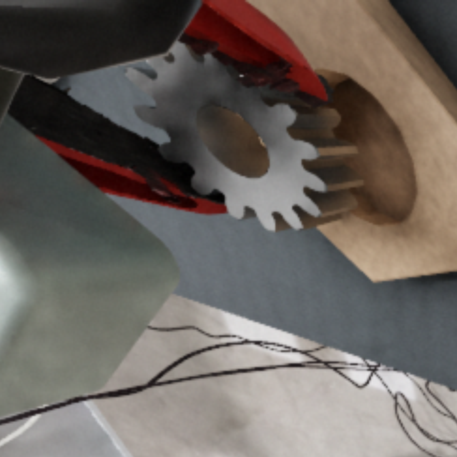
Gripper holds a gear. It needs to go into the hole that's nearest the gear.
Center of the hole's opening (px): (356, 154)
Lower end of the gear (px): (286, 142)
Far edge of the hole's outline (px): (302, 151)
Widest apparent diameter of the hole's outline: 177 px
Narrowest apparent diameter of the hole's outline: 94 px
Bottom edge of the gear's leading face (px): (324, 221)
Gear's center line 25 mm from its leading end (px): (235, 142)
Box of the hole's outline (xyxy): [291, 68, 417, 225]
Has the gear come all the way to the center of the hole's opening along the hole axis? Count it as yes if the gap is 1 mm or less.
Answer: No
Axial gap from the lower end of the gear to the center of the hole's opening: 20.3 mm
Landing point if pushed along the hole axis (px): (335, 145)
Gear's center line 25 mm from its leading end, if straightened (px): (209, 136)
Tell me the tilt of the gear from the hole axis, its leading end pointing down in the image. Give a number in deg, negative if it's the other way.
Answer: -2.4
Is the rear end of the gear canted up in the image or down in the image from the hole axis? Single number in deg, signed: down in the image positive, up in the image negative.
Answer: 2.4
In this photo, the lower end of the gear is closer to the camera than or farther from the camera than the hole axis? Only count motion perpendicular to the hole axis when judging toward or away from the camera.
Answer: Farther
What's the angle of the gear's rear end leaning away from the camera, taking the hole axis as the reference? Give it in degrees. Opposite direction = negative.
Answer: -14.8
